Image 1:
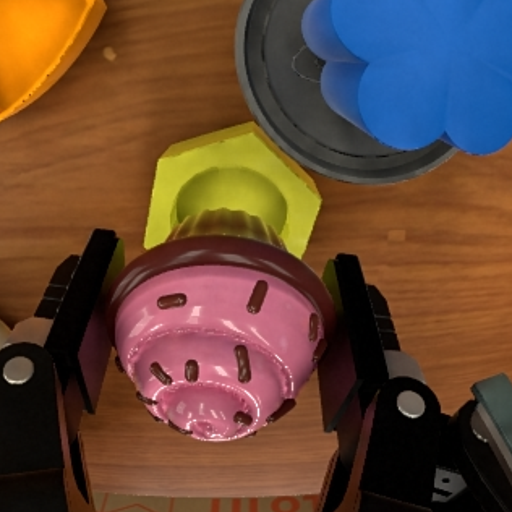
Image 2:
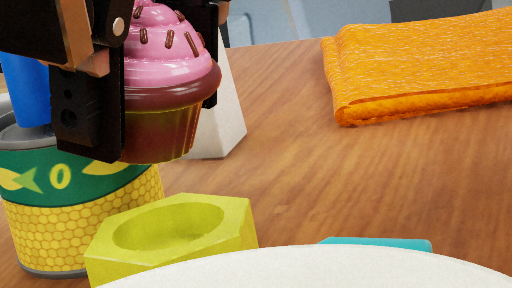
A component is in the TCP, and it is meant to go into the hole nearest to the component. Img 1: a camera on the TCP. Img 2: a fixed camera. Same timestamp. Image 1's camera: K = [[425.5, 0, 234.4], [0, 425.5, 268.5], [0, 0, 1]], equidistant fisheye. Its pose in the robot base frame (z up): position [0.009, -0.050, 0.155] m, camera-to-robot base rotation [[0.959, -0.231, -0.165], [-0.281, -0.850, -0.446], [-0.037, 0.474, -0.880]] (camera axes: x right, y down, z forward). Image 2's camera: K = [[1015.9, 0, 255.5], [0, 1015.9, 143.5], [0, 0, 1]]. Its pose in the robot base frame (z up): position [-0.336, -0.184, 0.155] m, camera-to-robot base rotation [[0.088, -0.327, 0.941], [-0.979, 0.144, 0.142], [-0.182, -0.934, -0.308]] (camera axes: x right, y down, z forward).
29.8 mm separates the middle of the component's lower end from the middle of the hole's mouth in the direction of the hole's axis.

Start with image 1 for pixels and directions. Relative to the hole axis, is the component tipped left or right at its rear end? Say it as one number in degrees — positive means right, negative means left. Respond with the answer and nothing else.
2

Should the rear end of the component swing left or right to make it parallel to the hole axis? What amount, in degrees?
2° left

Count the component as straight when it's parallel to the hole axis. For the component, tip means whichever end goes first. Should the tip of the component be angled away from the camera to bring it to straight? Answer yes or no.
yes

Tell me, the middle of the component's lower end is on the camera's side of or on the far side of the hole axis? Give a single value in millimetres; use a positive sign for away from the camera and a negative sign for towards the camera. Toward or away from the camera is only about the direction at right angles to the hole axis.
-2.2

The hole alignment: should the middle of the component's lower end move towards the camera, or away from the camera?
Away
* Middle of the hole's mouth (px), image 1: [229, 223]
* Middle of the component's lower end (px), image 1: [224, 258]
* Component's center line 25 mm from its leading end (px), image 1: [219, 329]
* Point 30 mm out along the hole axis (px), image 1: [224, 265]
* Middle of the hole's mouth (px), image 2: [168, 225]
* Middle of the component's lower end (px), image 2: [144, 146]
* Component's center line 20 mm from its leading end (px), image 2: [143, 91]
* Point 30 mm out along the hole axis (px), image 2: [149, 145]
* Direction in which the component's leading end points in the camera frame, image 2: [-0.03, 0.92, 0.38]
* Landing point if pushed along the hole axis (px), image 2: [162, 225]
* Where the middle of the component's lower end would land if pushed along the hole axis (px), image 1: [230, 217]

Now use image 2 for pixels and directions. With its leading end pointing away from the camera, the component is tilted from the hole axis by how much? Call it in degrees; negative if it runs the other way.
6
